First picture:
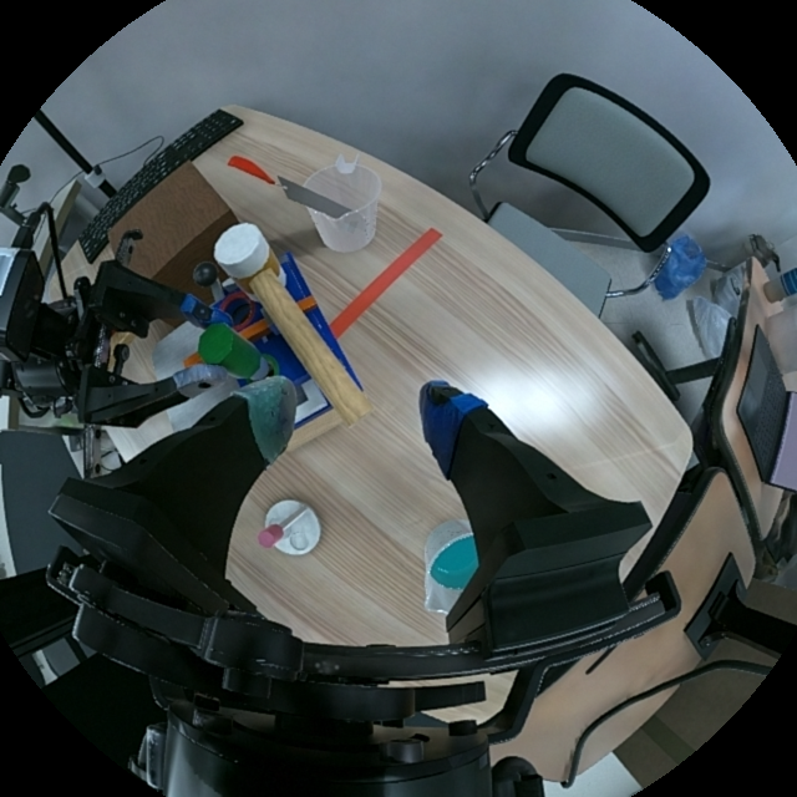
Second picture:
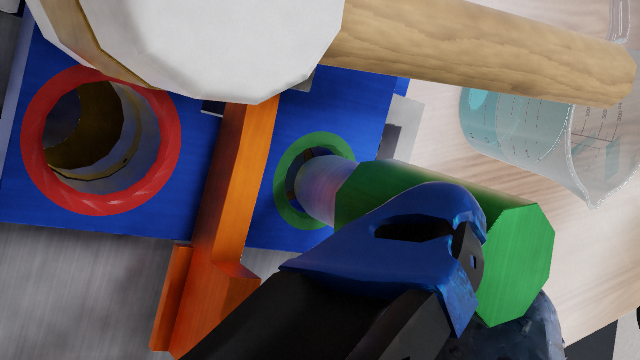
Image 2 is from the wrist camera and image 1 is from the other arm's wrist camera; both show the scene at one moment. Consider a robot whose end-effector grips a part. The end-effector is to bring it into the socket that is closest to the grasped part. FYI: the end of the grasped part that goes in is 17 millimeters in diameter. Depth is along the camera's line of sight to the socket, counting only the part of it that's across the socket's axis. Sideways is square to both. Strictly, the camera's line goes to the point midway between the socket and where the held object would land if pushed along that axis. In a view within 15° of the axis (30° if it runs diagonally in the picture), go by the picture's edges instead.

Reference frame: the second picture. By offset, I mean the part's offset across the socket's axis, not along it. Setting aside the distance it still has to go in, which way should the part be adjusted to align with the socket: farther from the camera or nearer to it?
Farther
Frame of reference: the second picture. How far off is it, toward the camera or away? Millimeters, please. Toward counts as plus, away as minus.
+1.6 mm
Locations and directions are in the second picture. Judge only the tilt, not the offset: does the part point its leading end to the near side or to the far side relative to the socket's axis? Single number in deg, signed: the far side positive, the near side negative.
1
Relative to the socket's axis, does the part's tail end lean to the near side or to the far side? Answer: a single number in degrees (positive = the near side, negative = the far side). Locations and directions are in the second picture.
1
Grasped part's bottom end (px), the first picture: [259, 369]
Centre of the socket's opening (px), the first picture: [261, 372]
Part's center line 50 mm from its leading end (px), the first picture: [226, 350]
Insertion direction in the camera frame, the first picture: [-0.03, 0.13, 0.99]
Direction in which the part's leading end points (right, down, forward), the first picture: [-0.02, 0.14, 0.99]
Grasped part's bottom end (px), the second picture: [317, 183]
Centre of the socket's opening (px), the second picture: [316, 181]
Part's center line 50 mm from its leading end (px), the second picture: [457, 242]
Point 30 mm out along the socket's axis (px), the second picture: [390, 211]
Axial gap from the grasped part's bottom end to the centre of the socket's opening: 0.25 cm
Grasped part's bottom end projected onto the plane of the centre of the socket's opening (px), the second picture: [311, 180]
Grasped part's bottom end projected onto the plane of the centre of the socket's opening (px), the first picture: [260, 370]
